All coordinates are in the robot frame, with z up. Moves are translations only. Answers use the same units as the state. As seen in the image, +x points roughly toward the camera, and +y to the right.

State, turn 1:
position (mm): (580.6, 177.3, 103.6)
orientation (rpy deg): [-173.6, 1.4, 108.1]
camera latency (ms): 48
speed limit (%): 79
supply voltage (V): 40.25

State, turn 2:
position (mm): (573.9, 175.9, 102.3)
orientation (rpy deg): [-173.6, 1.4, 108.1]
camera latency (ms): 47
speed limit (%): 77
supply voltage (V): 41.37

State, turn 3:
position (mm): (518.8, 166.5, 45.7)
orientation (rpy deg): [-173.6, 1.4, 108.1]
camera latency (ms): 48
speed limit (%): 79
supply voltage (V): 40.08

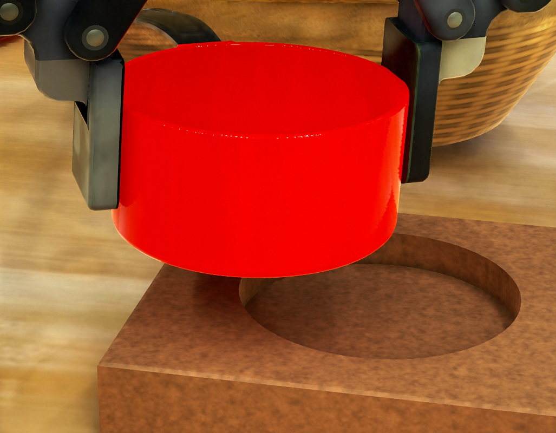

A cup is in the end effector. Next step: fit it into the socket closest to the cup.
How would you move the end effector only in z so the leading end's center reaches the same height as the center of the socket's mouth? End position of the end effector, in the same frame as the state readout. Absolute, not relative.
(518.8, 166.5, 23.0)

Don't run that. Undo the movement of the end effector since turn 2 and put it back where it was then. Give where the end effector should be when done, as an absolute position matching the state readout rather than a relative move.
(573.9, 175.9, 102.3)

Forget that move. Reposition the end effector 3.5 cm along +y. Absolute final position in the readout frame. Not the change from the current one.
(518.8, 201.5, 45.7)
